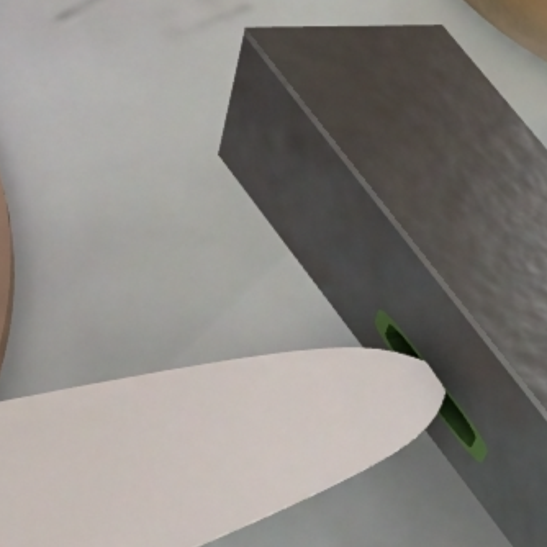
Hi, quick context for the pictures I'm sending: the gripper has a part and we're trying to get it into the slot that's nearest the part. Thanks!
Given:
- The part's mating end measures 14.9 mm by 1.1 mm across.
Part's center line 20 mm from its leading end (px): [263, 430]
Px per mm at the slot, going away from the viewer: 5.4
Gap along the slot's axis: 2 mm
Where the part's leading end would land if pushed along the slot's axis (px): [448, 374]
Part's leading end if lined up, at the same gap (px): [415, 388]
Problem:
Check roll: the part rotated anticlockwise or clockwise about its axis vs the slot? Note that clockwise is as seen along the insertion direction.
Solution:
Clockwise
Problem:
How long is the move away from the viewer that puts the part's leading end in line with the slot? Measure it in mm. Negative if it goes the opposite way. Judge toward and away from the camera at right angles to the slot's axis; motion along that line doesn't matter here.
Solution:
4
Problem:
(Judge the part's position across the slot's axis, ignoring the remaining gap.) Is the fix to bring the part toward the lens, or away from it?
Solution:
Away from the lens, 4 mm.
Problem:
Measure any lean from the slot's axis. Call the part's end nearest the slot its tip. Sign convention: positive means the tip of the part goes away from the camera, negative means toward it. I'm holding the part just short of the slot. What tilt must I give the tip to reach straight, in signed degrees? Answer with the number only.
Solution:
-2
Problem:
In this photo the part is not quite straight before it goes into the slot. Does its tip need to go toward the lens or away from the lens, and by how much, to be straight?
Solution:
Toward the lens, 2°
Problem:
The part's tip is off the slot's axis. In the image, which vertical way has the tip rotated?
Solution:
Up
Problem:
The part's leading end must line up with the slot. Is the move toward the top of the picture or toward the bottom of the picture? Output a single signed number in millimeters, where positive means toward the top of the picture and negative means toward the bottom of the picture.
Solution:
-1
